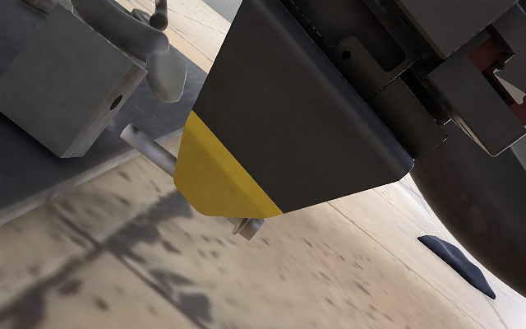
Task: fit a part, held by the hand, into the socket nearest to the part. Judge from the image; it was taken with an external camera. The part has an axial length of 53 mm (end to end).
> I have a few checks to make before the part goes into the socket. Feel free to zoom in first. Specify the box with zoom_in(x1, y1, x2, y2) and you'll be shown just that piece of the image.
zoom_in(50, 70, 200, 220)
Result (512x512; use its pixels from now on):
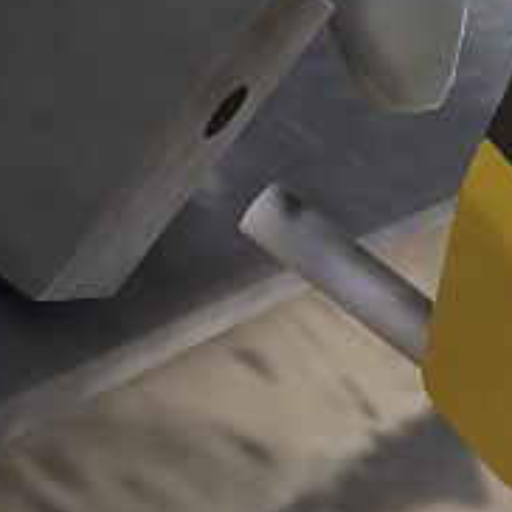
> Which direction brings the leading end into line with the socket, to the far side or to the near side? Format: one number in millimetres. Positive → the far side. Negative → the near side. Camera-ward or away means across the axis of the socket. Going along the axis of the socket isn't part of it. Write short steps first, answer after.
Leading end at [259, 205], socket at [226, 112]
Gap along the axis ≈ 9.4 mm
Pushed straight in, it lands at [179, 143]
Its miss has a component of 16.2 px to the near side
Scale that way ≈ 2.73 px/mm
Offset = 16.2 / 2.73 = 5.9 mm
=> +5.9
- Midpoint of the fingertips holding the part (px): [481, 426]
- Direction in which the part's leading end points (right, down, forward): [-0.79, -0.61, -0.04]
